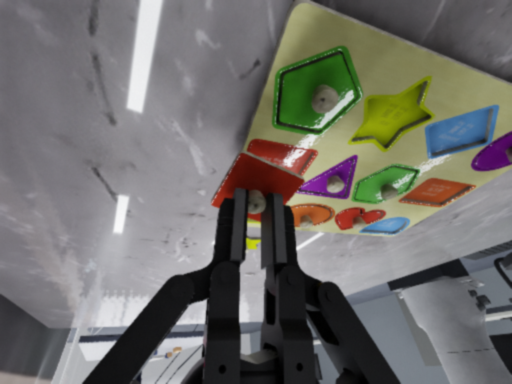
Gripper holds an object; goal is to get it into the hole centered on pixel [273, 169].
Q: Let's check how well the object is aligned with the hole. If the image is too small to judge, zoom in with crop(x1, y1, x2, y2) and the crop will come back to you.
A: crop(170, 20, 390, 240)
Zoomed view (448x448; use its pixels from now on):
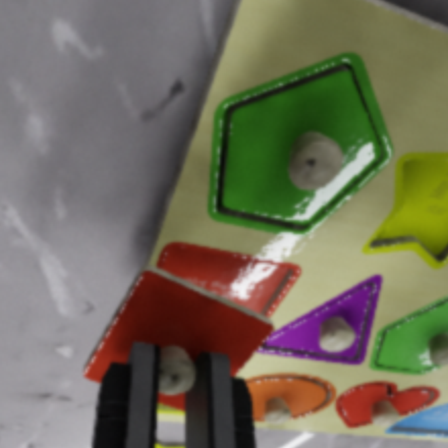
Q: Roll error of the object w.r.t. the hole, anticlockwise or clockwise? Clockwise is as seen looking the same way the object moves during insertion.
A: clockwise
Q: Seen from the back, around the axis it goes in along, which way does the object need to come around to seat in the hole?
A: Counterclockwise
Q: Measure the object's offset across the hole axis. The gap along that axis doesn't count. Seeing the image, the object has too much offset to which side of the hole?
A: The left
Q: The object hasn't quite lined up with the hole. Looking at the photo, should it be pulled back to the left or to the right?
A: It should be pulled back to the right.
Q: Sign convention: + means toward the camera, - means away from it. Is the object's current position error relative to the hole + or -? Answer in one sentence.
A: The error is +.
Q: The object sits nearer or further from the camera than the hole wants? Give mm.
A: Nearer, 16.2 mm.
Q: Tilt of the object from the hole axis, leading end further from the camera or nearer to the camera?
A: further
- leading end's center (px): (175, 345)
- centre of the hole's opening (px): (211, 304)
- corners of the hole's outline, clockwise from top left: (170, 245), (297, 269), (242, 348), (135, 334)
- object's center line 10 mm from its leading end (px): (177, 368)
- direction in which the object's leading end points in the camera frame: [-0.06, -0.65, 0.76]
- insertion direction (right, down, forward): [-0.09, -0.80, 0.59]
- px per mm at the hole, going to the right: 2.8
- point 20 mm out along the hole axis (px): (219, 349)
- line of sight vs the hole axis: 49 degrees
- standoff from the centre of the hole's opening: 28.0 mm
